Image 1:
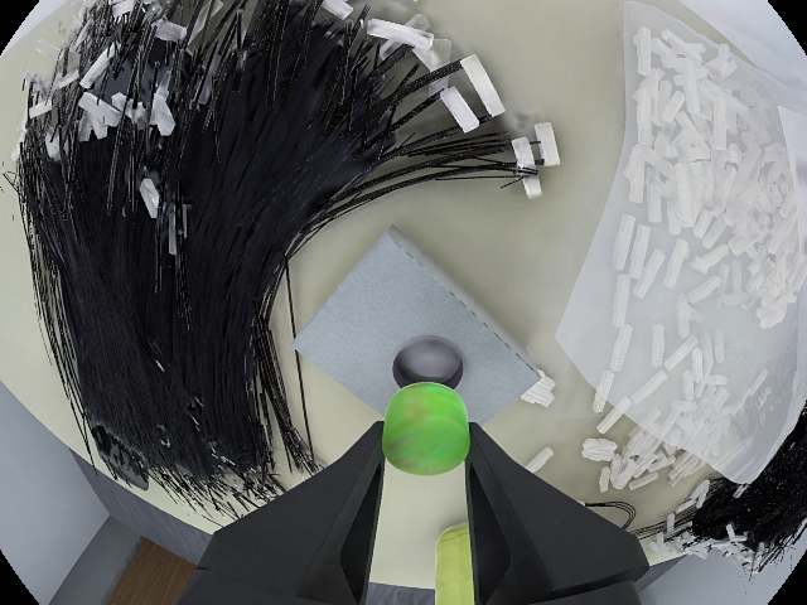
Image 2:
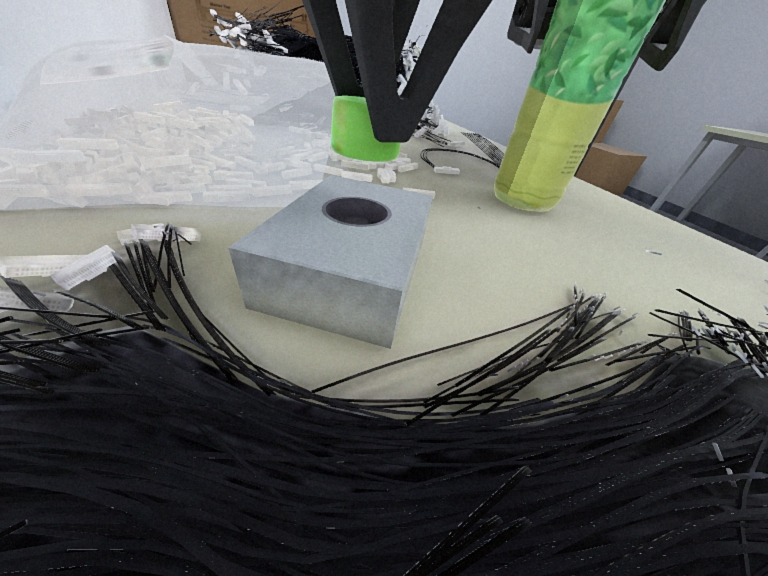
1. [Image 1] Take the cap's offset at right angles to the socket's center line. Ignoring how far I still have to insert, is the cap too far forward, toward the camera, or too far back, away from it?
It's too far back.
